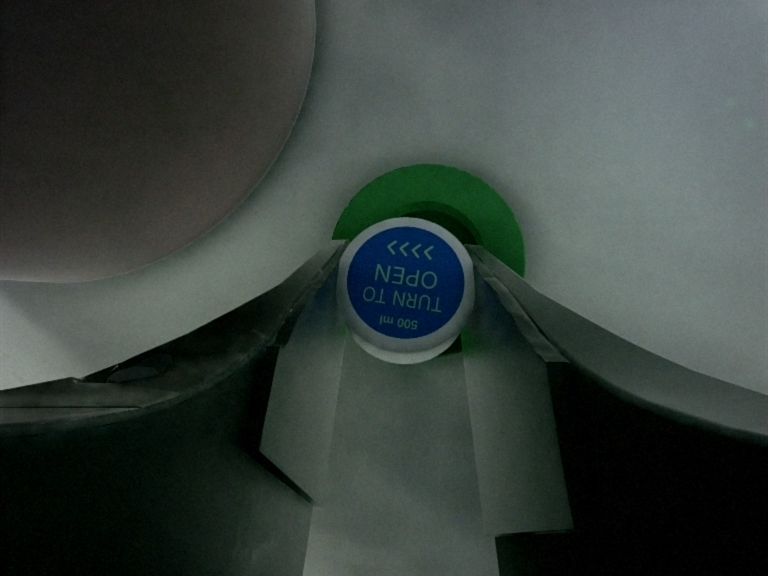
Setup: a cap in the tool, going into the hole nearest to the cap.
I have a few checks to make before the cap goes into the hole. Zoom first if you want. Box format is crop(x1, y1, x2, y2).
crop(220, 160, 560, 500)
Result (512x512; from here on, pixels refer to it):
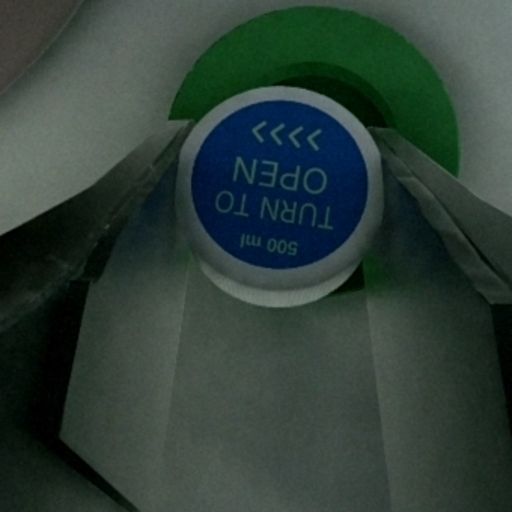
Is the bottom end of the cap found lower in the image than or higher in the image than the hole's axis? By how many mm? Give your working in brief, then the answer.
Bottom at [277, 212], hole at [309, 148]
Gap along the axis ≈ 14.0 mm
Pushed straight in, it lands at [281, 217]
Its miss has a component of 68.8 px down in the image
Scale that way ≈ 5.53 px/mm
Offset = 68.8 / 5.53 = 12.4 mm
Final answer: 12.4 mm lower
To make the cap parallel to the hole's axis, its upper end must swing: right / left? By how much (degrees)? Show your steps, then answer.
Bottom at [277, 212]
10 mm back along its center line: [278, 194]
If it were straight, that would be at [274, 207]
The difference has a component of 4.3 px right
At about 6.83 px/mm, that's 4.3 / 6.83 = 0.6 mm
Its upper end leans asin(0.6 / 10) = 3° that way, so its bottom points left
Final answer: 3 degrees left
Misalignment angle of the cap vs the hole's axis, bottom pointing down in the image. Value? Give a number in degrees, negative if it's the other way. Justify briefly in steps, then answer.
Bottom at [277, 212]
10 mm back along its center line: [278, 194]
If it were straight, that would be at [274, 207]
The difference has a component of 12.8 px up in the image
At about 6.81 px/mm, that's 12.8 / 6.81 = 1.9 mm
Its upper end leans asin(1.9 / 10) = 11° that way, so its bottom points down in the image
Final answer: +11
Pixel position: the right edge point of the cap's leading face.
[373, 213]
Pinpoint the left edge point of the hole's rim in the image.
[221, 149]
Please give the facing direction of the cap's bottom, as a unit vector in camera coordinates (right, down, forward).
[0.03, 0.28, 0.96]
